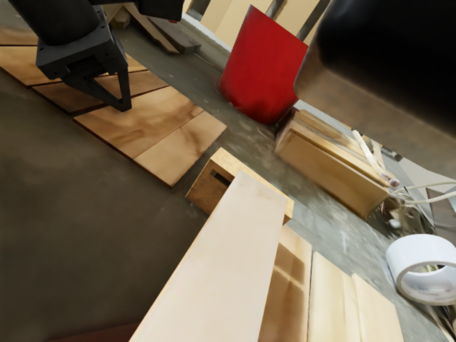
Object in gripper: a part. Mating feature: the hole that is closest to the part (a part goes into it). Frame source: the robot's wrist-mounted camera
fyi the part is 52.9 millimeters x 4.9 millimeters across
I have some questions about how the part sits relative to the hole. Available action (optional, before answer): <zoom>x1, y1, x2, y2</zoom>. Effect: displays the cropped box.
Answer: <zoom>140, 92, 390, 342</zoom>
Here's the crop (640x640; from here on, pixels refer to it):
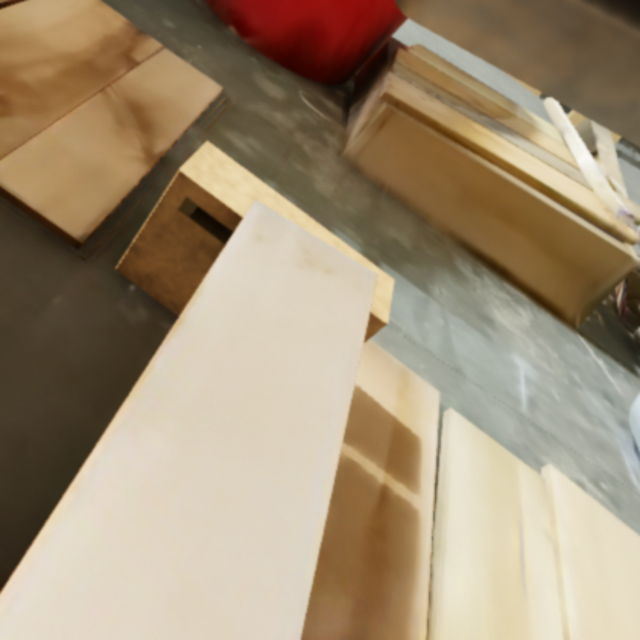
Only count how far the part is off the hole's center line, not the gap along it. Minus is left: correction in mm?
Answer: -20 mm
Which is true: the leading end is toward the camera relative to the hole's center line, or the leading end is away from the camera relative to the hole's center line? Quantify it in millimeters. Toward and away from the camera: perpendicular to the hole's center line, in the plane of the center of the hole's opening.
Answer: toward, 20 mm
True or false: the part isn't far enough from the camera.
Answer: True
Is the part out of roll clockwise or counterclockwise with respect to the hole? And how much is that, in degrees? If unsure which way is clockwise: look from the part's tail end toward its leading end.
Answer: counterclockwise, 7 degrees
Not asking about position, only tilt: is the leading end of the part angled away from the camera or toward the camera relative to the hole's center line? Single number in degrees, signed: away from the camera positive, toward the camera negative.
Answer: 1
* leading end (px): (313,240)
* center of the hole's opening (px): (248,252)
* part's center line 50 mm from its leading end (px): (280,321)
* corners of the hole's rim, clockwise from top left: (196,206), (307,288), (298,297), (189,216)
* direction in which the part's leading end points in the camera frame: [0.33, -0.43, 0.84]
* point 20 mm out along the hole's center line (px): (232,280)
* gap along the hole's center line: 2 mm
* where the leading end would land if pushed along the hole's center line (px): (314,238)
